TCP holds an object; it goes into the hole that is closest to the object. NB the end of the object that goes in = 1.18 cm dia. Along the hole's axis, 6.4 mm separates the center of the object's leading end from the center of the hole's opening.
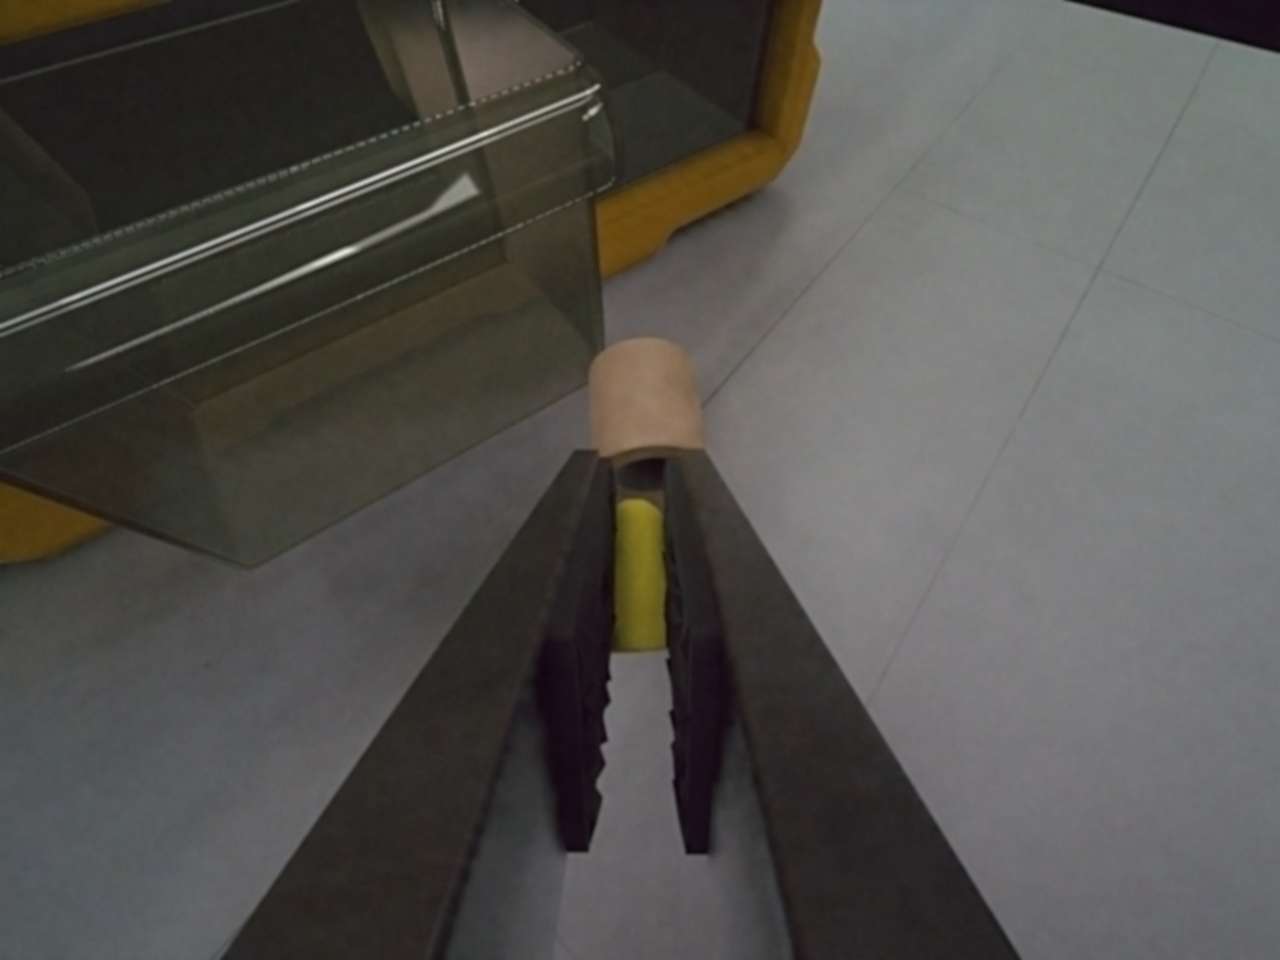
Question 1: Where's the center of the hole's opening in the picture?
(651, 475)
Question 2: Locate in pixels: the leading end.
(632, 501)
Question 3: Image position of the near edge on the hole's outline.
(650, 457)
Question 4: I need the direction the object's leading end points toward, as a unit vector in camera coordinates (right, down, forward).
[-0.08, -0.93, 0.35]
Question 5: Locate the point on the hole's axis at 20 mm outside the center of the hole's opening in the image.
(660, 583)
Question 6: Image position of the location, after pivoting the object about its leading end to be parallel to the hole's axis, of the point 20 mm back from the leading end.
(640, 621)
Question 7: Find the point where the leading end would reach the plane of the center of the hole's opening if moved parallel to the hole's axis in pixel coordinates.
(629, 468)
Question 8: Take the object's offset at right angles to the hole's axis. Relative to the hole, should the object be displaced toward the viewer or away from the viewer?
Away from the viewer
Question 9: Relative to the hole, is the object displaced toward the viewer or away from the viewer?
Toward the viewer
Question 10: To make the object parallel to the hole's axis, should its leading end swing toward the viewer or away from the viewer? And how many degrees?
away, 7°
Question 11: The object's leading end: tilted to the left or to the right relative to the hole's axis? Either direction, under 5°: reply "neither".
neither
